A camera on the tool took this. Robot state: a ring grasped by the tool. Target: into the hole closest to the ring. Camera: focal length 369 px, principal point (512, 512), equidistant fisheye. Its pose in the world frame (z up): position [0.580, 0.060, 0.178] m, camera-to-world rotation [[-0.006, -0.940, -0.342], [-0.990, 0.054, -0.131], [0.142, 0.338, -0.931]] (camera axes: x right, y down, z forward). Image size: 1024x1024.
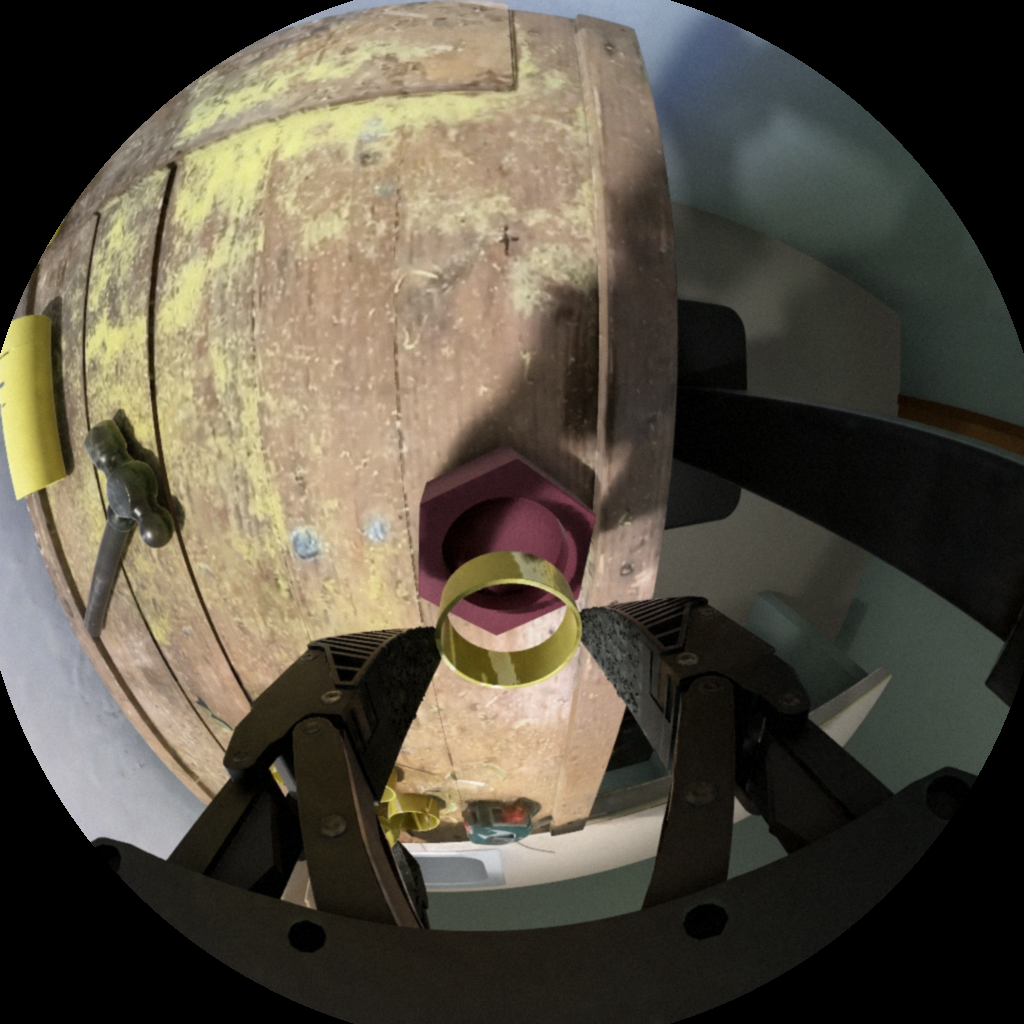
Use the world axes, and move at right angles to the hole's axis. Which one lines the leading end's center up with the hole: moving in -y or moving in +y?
-y
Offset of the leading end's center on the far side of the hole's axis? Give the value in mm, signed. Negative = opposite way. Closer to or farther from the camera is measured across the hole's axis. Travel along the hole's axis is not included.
9
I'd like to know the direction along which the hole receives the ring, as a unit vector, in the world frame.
[0.00, 0.00, -1.00]
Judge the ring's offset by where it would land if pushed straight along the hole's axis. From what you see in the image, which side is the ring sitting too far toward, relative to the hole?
The left
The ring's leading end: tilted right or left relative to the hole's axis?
right
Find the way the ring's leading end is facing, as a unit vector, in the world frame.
[0.03, -0.08, -1.00]
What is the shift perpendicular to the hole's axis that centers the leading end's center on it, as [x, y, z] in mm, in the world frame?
[9.8, -2.7, 0.0]
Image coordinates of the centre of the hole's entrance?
(505, 557)
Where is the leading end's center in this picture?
(507, 607)
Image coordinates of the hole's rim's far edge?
(518, 608)
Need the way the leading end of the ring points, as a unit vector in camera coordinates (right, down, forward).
[-0.06, -0.37, 0.93]
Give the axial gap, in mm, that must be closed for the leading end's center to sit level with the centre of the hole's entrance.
24 mm
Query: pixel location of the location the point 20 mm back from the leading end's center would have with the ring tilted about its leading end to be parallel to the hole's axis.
(514, 638)
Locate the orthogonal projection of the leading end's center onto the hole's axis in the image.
(513, 585)
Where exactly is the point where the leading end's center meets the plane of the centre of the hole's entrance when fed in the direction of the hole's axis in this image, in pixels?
(500, 577)
